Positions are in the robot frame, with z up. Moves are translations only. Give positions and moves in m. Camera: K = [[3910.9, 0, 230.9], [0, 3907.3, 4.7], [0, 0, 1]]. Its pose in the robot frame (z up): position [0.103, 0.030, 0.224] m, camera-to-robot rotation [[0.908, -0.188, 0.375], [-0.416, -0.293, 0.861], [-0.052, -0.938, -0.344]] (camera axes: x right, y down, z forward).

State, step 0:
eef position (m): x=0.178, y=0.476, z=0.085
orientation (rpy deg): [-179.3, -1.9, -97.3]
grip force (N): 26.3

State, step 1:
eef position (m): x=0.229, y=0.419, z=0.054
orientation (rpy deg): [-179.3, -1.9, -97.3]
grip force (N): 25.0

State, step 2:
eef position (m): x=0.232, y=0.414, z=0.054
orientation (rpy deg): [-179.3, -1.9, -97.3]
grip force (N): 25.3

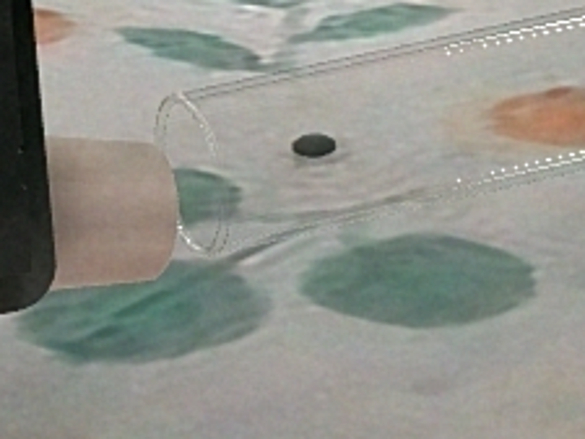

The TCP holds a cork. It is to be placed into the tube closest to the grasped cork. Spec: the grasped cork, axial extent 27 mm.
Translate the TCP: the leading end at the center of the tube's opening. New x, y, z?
x=0.239, y=0.420, z=0.054

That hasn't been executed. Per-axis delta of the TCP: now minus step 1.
x=0.003, y=-0.005, z=0.000
